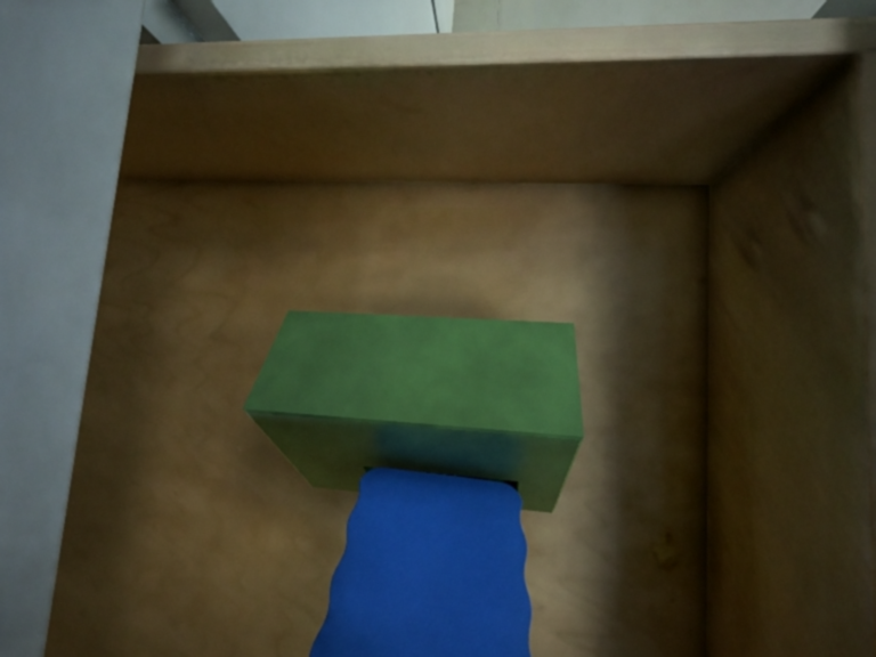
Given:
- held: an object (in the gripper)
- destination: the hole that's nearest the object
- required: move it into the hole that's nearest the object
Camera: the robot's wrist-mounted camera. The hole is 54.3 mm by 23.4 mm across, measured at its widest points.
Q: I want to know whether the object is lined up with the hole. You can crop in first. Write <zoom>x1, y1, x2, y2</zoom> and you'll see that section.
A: <zoom>240, 357, 540, 657</zoom>
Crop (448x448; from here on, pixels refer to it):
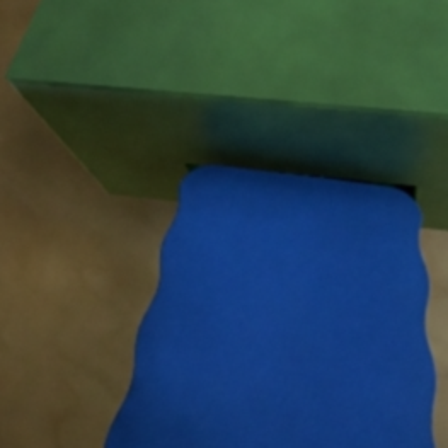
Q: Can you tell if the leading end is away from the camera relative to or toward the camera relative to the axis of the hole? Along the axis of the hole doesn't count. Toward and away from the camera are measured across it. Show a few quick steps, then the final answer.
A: Leading end at [300, 204], hole at [302, 192]
Gap along the axis ≈ 4.6 mm
Pushed straight in, it lands at [303, 184]
Its miss has a component of 8.2 px toward the camera
Scale that way ≈ 1.45 px/mm
Offset = 8.2 / 1.45 = 5.7 mm
So: Toward
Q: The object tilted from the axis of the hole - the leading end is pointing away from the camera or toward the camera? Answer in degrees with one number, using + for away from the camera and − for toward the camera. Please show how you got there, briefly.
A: If it were straight, the object would be seen about 72° from end-on
It's seen about 55° from end-on
Its rear end leans 72 - 55 = 17° toward the camera, so its leading end points away from the camera
So: 17
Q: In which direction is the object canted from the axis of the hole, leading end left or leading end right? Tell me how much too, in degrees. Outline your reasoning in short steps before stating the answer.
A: Leading end at [300, 204]
30 mm back along its center line: [285, 341]
If it were straight, that would be at [282, 355]
The difference has a component of 1.9 px right
At about 5.13 px/mm, that's 1.9 / 5.13 = 0.4 mm
Its rear end leans asin(0.4 / 30) = 1° that way, so its leading end points left
So: Left, 1°
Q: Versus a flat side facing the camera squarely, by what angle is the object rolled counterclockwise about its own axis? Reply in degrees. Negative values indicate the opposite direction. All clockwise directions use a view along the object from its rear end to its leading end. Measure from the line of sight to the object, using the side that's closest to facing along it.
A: -1
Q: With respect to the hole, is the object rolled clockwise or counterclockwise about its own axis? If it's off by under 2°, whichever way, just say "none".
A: Clockwise
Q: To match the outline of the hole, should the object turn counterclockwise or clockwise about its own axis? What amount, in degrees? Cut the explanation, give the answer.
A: Counterclockwise, 7°
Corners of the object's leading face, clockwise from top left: [199, 159], [411, 187], [394, 246], [200, 219]
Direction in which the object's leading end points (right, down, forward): [0.10, -0.55, 0.83]
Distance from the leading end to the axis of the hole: 5.6 mm
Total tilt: 18°
